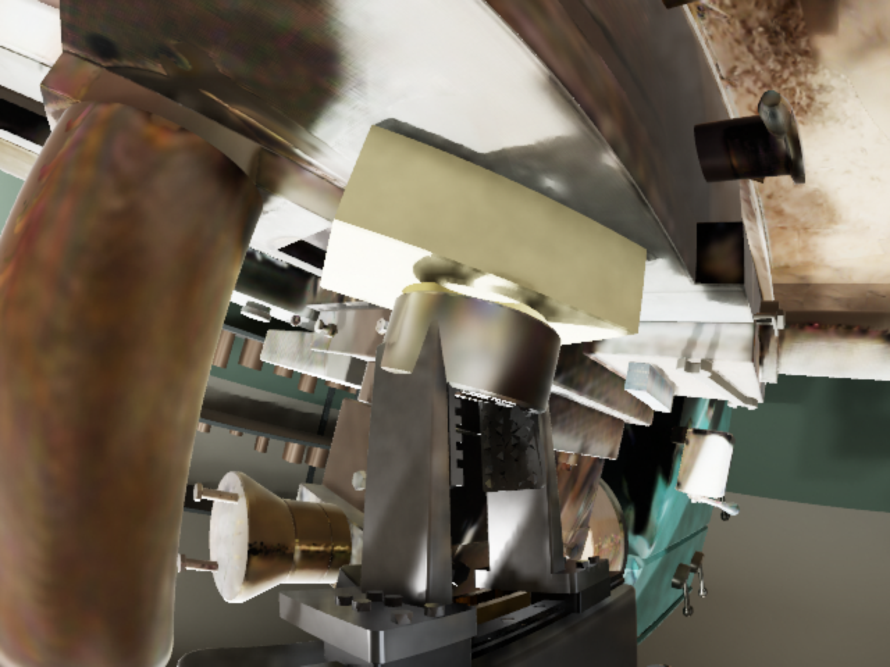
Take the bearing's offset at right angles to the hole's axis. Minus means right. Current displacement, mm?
-2.2 mm
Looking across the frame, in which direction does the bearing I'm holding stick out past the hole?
To the right.
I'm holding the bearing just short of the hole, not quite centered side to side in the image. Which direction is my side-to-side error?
Rightward.
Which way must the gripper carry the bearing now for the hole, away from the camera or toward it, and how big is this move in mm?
Away from the camera, 28.3 mm.
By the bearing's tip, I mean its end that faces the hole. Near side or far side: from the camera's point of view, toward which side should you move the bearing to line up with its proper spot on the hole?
Far side
